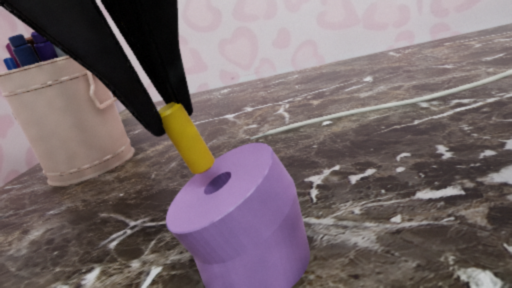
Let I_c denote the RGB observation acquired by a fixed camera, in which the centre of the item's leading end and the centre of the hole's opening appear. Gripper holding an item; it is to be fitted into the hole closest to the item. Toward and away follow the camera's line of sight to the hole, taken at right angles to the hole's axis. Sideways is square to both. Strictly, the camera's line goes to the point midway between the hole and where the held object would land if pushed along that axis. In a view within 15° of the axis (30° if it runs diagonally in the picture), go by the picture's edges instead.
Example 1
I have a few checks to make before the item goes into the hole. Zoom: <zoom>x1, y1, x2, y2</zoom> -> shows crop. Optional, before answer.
<zoom>140, 90, 280, 230</zoom>
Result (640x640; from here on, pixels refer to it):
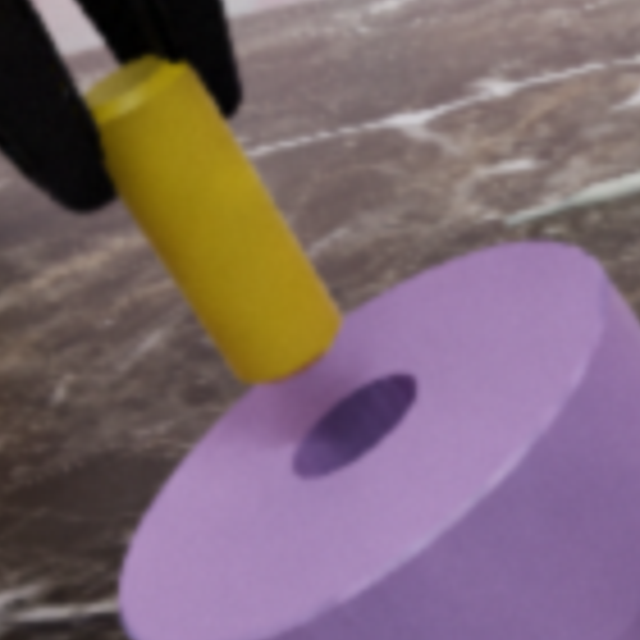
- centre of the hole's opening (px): [354, 424]
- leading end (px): [294, 353]
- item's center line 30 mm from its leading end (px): [134, 98]
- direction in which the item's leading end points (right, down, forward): [0.42, 0.80, 0.42]

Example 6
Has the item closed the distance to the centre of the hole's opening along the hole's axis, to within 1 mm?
no
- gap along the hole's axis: 8.2 mm
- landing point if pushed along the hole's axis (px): [342, 414]

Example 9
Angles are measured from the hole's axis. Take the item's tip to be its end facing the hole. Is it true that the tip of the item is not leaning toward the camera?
Yes

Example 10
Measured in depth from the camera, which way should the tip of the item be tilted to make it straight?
Toward the camera

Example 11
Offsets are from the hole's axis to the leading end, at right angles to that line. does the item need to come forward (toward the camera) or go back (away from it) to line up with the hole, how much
forward, 4.2 mm

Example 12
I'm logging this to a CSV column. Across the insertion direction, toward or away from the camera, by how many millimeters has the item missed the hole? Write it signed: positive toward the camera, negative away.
-4.2

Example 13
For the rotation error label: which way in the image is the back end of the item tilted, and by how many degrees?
Right, 5.6°

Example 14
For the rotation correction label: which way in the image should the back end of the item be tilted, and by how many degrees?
Left, 5.6°
